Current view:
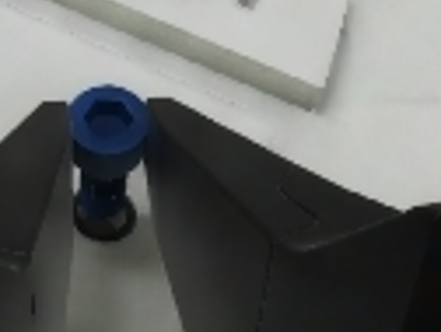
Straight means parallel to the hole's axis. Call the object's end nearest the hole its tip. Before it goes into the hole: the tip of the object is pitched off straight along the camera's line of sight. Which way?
Away from the lens
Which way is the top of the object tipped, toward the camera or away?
toward
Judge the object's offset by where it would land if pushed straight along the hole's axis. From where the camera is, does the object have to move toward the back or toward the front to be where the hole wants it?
front
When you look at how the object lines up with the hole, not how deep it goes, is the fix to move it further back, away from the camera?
No
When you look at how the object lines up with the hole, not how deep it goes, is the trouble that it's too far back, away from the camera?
Yes
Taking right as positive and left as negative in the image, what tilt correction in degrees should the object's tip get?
-5°
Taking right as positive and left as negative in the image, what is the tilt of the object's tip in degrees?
5°
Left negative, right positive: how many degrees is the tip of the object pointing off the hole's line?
5°
